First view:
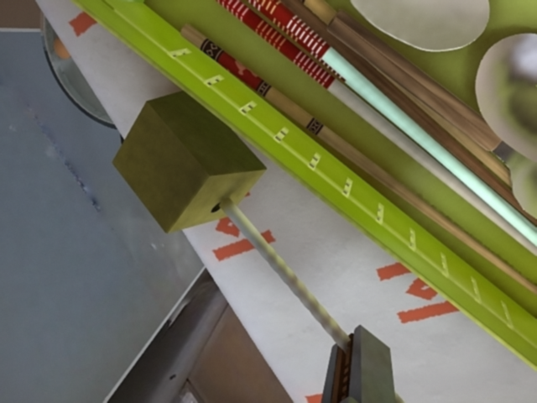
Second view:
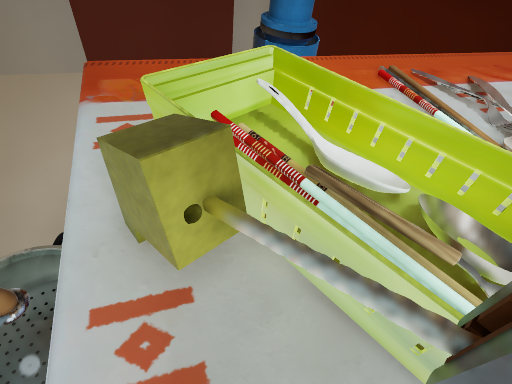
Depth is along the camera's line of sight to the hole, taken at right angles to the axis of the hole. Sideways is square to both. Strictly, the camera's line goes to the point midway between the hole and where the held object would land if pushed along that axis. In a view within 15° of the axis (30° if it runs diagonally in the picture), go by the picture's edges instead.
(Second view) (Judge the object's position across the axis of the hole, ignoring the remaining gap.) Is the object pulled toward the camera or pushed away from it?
pushed
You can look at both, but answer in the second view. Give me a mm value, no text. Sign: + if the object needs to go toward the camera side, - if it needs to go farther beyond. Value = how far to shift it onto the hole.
2.0
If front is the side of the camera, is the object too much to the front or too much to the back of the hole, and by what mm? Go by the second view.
Too much to the back, 2.0 mm.
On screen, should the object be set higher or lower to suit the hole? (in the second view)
lower
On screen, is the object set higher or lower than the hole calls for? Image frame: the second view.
higher
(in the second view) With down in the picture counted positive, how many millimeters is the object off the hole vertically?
-6.1 mm
